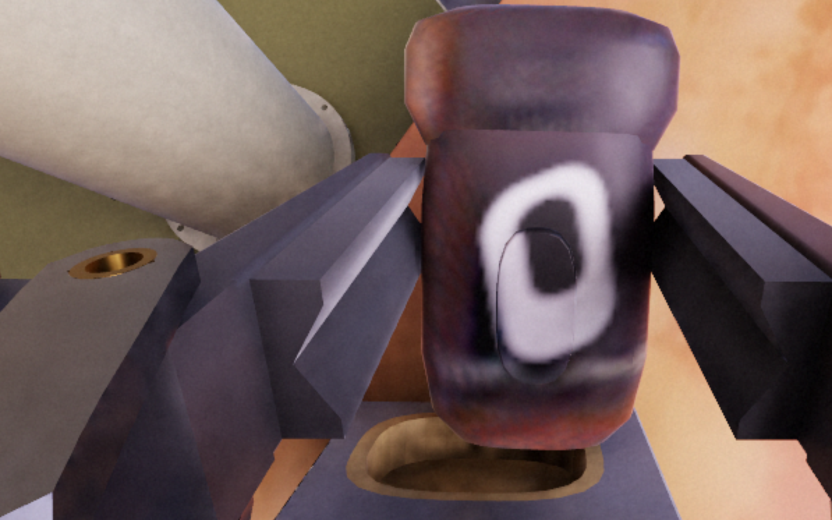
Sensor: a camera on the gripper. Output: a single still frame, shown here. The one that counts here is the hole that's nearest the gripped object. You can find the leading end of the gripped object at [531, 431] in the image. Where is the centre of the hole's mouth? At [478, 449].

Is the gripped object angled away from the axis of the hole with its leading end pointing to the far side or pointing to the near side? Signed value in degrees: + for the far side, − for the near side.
1
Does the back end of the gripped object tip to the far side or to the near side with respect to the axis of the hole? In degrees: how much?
near side, 1°
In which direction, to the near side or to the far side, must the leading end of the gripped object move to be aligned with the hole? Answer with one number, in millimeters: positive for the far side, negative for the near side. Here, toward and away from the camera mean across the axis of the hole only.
-6.0
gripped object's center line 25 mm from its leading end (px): [534, 322]
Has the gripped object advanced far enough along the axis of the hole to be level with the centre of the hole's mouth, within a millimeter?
yes
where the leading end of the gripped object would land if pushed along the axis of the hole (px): [531, 432]
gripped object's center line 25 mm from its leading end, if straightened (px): [533, 321]
